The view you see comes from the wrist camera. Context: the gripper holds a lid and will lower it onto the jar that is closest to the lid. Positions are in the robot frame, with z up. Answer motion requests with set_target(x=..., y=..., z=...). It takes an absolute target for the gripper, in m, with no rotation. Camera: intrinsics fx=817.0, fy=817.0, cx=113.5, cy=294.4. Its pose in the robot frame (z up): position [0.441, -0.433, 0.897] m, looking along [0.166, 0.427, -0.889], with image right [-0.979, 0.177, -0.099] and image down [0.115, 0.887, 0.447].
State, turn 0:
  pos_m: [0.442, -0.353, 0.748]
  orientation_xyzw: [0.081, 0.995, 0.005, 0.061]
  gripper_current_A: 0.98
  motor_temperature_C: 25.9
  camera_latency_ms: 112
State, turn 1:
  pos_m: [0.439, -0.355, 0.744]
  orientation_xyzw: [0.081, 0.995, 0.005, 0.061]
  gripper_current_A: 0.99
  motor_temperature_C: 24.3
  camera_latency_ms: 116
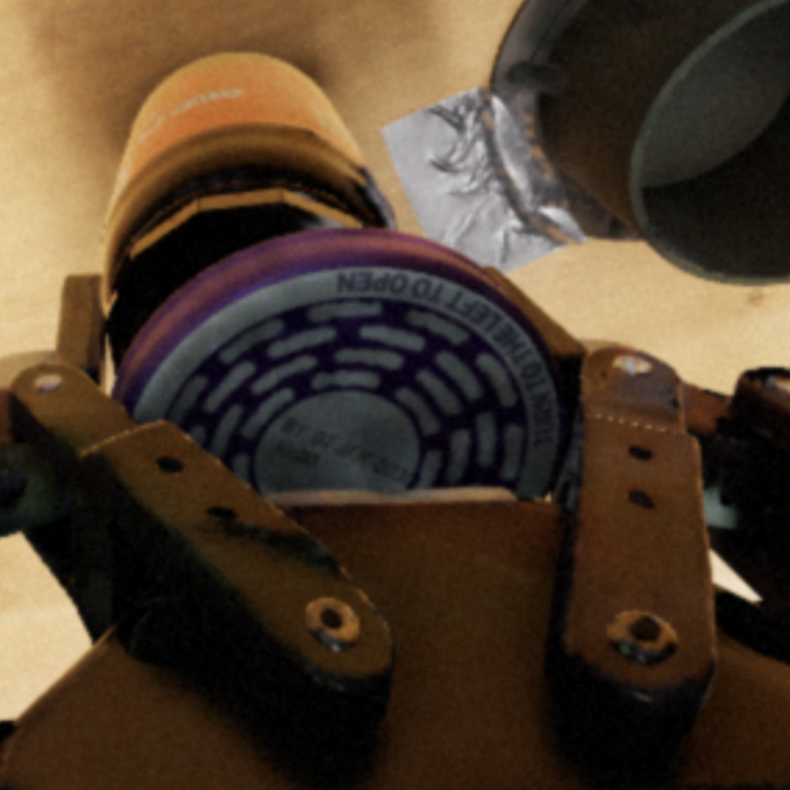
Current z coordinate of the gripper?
0.744
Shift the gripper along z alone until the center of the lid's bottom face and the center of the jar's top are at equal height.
set_target(x=0.439, y=-0.355, z=0.705)
